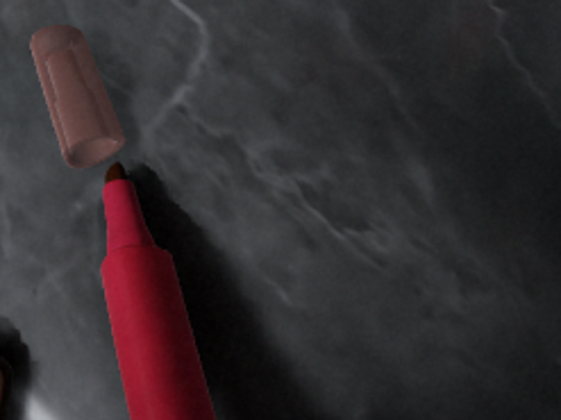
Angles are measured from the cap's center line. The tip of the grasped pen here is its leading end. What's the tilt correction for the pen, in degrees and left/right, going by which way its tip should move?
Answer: 7° left
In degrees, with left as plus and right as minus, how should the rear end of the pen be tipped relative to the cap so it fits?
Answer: -7°
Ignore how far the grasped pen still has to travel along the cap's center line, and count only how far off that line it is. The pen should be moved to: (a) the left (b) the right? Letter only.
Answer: a
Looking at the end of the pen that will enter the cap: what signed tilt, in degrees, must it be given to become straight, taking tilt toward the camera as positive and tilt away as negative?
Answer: 14°
